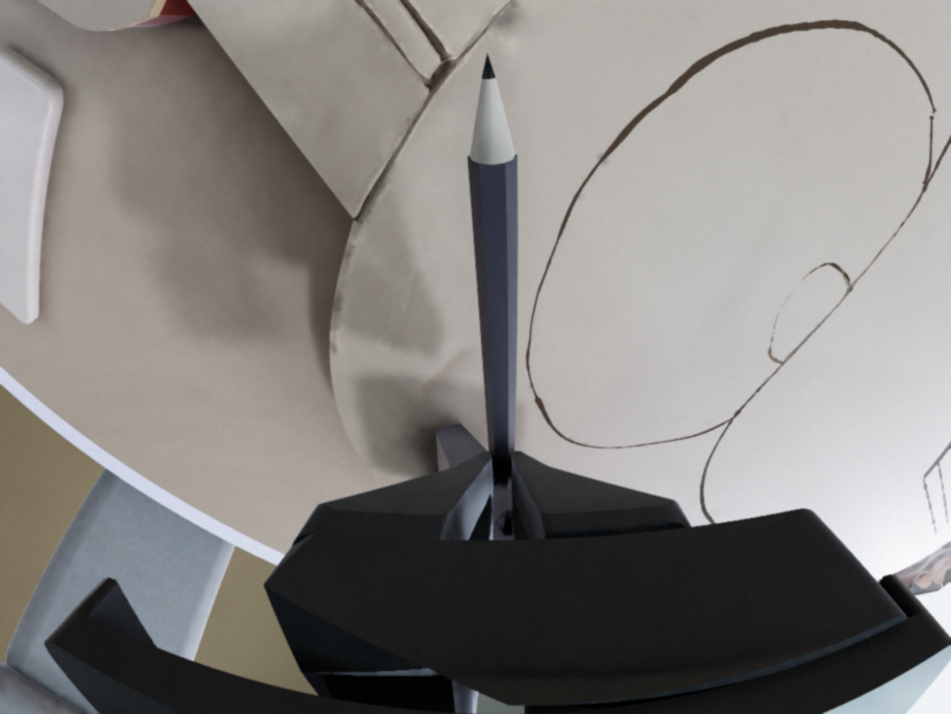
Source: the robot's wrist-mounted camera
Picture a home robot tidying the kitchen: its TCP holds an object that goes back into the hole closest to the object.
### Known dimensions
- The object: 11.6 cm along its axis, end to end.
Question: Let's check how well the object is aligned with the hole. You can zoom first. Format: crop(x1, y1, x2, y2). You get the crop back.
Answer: crop(380, 390, 590, 600)
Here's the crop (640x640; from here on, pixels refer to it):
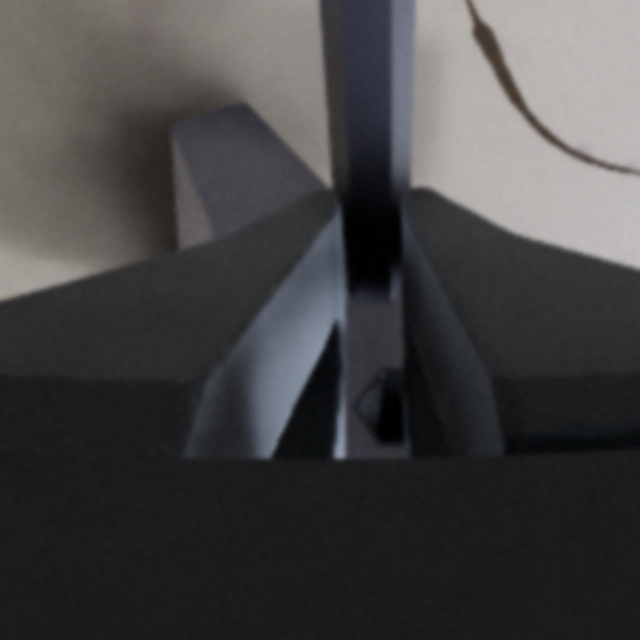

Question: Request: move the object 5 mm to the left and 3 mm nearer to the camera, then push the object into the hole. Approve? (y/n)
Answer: No. That move goes the wrong way. Tilt the object's rear end 2.3 degrees to the right and 13.4 degrees further from the camera, pivoting on its leading end. Shift the object 5 mm to the right and 3 mm nearer to the camera. Then slide it straight in.
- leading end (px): (373,278)
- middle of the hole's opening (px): (408,406)
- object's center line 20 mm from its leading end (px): (371,182)
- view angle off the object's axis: 25.2 degrees
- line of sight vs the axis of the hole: 33.2 degrees
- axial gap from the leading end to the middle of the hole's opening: 18 mm
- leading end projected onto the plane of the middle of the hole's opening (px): (363,376)
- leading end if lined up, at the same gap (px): (422,310)
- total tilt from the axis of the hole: 13.6 degrees
